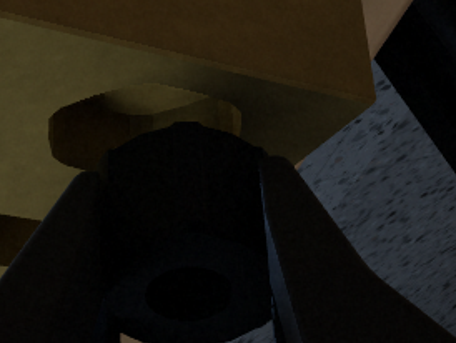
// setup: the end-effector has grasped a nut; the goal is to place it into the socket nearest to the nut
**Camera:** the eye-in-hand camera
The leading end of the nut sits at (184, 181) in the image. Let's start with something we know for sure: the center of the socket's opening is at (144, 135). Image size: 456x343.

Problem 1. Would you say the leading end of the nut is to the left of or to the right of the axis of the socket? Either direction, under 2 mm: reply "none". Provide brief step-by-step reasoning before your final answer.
Leading end at (184, 181), socket at (144, 135)
Gap along the axis ≈ 8.0 mm
Pushed straight in, it lands at (180, 119)
Its miss has a component of 36.4 px to the right
Scale that way ≈ 8.39 px/mm
Offset = 36.4 / 8.39 = 4.3 mm
So: right

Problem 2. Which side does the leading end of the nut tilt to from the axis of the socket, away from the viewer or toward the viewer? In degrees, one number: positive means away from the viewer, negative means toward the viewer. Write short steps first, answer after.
If it were straight, the nut would be seen about 64° from end-on
It's seen about 49° from end-on
Its back end leans 64 - 49 = 15° toward the viewer, so its leading end points away from the viewer
So: 15

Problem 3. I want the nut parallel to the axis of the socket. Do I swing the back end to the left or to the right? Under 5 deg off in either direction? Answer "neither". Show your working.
Leading end at (184, 181)
10 mm back along its center line: (187, 250)
If it were straight, that would be at (188, 263)
The difference has a component of 1.0 px to the left
At about 9.11 px/mm, that's 1.0 / 9.11 = 0.1 mm
Its back end leans asin(0.1 / 10) = 1° that way, so its leading end points to the right
So: neither

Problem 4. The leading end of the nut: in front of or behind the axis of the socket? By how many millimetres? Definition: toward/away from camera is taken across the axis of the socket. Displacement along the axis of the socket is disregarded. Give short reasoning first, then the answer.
Leading end at (184, 181), socket at (144, 135)
Gap along the axis ≈ 8.0 mm
Pushed straight in, it lands at (180, 119)
Its miss has a component of 13.3 px toward the viewer
Scale that way ≈ 3.96 px/mm
Offset = 13.3 / 3.96 = 3.4 mm
So: in front, 3.4 mm
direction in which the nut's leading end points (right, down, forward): [-0.05, -0.65, 0.76]
